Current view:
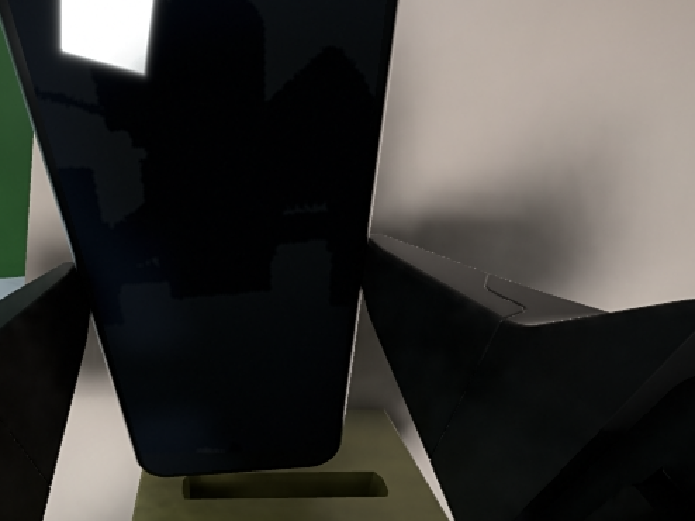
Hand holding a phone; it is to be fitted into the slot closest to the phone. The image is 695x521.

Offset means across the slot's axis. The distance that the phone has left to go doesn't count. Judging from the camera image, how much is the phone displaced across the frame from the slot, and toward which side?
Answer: 18 mm toward the left

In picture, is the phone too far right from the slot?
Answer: No

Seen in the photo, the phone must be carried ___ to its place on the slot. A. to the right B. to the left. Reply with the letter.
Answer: A

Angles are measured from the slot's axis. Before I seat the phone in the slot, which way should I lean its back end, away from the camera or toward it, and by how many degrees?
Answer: Away from the camera, by 3 degrees.

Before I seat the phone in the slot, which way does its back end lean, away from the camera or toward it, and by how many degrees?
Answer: Toward the camera, by 3 degrees.

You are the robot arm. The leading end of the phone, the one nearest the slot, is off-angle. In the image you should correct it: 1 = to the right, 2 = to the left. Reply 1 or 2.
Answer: 2

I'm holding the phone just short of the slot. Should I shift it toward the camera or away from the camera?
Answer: I should shift it away from the camera.

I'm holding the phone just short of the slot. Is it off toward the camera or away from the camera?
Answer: It's off toward the camera.
